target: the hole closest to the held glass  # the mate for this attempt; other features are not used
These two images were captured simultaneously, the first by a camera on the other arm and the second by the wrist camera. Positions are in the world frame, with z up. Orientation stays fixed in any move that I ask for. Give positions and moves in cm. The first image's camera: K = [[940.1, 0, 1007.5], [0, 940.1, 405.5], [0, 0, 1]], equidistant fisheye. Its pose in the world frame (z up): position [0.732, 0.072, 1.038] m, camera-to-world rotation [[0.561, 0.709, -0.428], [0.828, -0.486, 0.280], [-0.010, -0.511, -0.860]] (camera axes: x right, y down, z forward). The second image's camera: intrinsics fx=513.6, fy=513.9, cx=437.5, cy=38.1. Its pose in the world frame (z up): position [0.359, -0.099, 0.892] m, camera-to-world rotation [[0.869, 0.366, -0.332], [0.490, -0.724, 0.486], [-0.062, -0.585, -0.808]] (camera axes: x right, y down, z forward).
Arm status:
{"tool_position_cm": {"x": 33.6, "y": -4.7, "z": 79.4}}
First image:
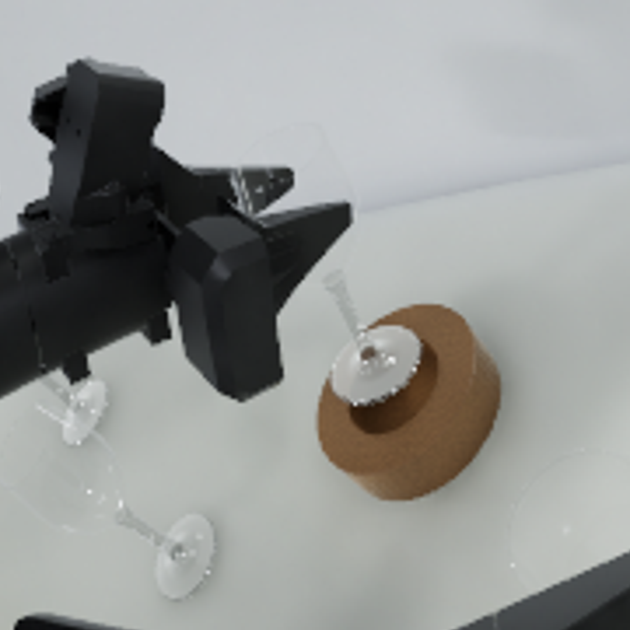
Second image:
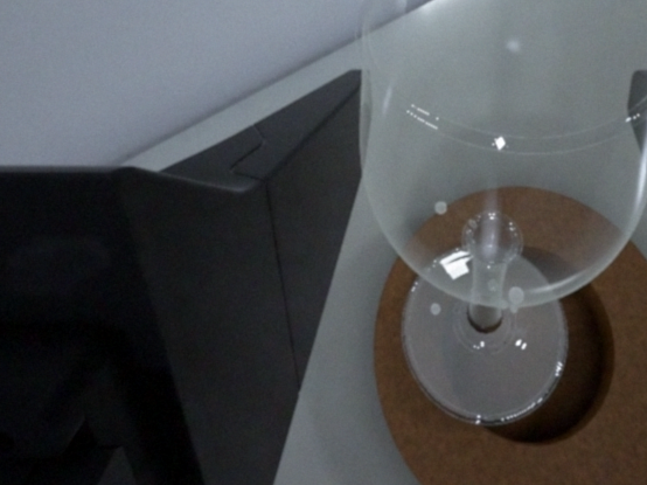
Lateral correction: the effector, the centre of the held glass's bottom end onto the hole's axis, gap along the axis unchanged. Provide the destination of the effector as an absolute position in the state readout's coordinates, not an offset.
{"x": 35.0, "y": -4.2, "z": 79.4}
